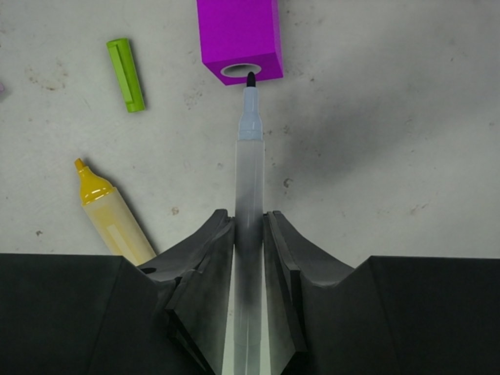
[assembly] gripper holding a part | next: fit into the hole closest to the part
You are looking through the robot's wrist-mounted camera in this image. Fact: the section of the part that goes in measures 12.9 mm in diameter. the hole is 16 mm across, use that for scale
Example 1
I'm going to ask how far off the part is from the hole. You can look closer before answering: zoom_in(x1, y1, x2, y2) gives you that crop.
zoom_in(170, 50, 310, 190)
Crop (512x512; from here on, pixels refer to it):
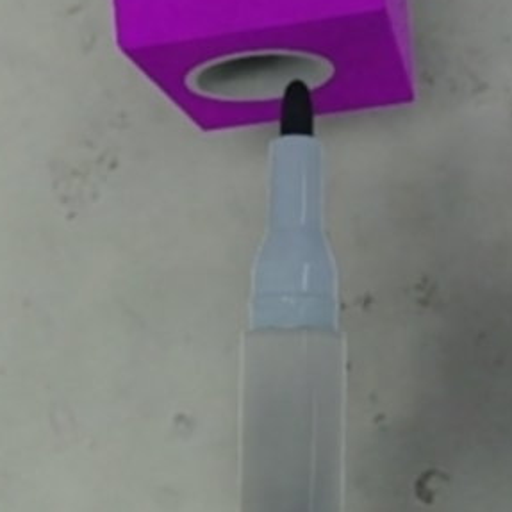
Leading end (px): (297, 80)
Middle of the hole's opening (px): (259, 76)
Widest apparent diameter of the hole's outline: 127 px
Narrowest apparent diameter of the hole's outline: 42 px
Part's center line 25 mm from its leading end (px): (294, 284)
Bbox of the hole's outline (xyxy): [196, 54, 322, 97]
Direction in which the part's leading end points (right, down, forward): [0.02, -1.00, -0.03]
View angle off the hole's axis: 72.1°
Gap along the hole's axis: 1.9 mm
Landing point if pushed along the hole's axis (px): (295, 64)
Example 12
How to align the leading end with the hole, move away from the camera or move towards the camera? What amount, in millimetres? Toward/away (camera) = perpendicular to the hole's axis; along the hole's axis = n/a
3.5 mm away
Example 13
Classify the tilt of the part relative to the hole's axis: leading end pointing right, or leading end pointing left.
Right
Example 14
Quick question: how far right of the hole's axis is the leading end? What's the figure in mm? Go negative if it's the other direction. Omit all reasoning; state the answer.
+4.6
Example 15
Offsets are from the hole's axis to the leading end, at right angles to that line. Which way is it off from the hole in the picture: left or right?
Right
